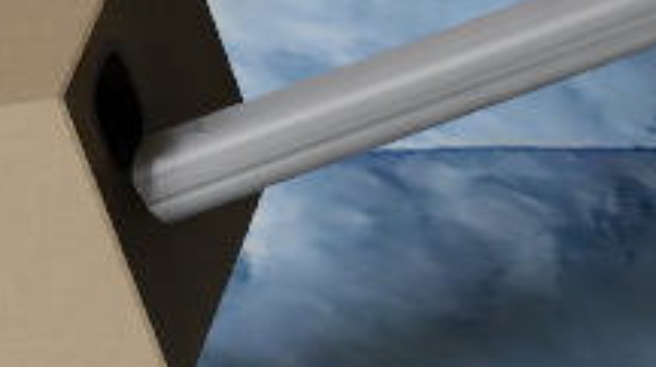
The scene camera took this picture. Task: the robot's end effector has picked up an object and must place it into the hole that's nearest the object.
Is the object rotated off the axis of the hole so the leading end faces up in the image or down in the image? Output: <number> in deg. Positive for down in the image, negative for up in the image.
11
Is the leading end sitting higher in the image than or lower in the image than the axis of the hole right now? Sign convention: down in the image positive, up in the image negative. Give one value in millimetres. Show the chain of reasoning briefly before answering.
Leading end at [149, 183], hole at [118, 111]
Gap along the axis ≈ 1.5 mm
Pushed straight in, it lands at [135, 185]
Its miss has a component of 75.2 px down in the image
Scale that way ≈ 10.77 px/mm
Offset = 75.2 / 10.77 = 7.0 mm
So: 7.0
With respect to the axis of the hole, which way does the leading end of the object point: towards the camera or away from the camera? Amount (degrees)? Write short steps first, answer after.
If it were straight, the object would be seen about 68° from end-on
It's seen about 65° from end-on
Its rear end leans 68 - 65 = 3° towards the camera, so its leading end points away from the camera
So: 3° away
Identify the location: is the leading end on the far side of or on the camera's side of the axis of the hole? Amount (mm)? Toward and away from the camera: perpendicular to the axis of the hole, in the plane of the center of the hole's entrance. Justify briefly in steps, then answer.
Leading end at [149, 183], hole at [118, 111]
Gap along the axis ≈ 1.5 mm
Pushed straight in, it lands at [135, 185]
Its miss has a component of 6.0 px away from the camera
Scale that way ≈ 3.97 px/mm
Offset = 6.0 / 3.97 = 1.5 mm
So: 1.5 mm to the far side
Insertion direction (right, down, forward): [-0.92, 0.11, 0.37]
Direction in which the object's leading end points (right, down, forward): [-0.86, 0.29, 0.42]
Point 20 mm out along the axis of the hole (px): [319, 83]
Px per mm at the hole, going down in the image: 10.8
